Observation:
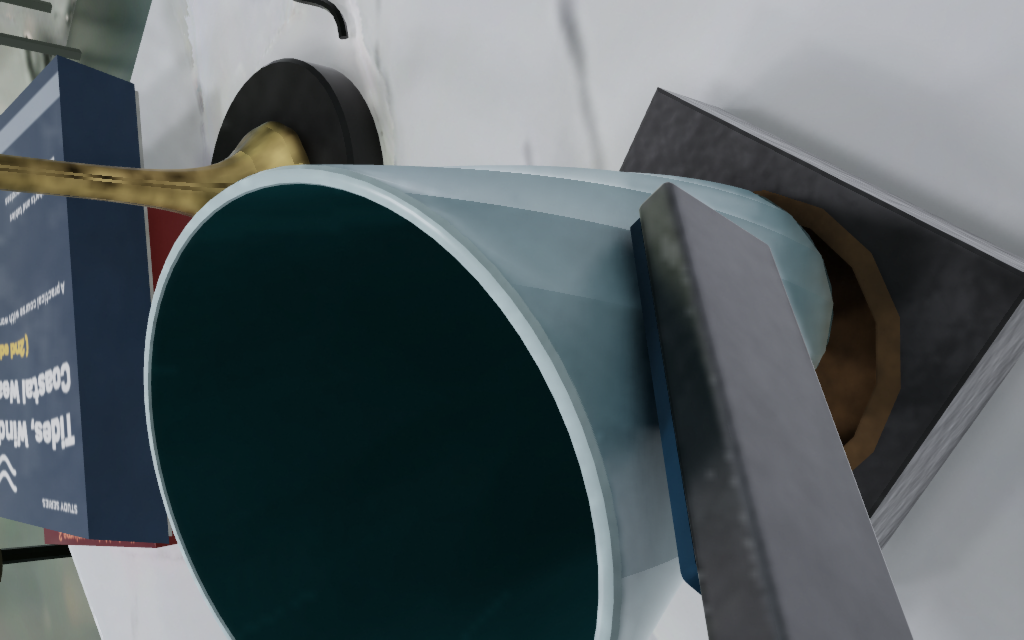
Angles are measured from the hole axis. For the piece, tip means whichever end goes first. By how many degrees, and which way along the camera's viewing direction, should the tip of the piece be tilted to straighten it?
8° toward the camera
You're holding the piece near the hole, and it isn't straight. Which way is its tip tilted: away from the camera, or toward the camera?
away
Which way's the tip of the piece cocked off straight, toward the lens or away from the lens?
Away
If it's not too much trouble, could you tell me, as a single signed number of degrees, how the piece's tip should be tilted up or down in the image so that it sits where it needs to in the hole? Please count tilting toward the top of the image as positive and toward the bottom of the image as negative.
-12°
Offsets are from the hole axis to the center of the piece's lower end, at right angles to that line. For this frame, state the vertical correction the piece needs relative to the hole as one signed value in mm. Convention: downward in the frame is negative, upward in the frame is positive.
-12 mm
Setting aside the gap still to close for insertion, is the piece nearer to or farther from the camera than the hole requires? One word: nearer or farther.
farther
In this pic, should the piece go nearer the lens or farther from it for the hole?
Nearer
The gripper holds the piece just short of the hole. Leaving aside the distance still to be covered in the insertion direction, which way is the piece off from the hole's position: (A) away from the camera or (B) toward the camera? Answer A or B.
A
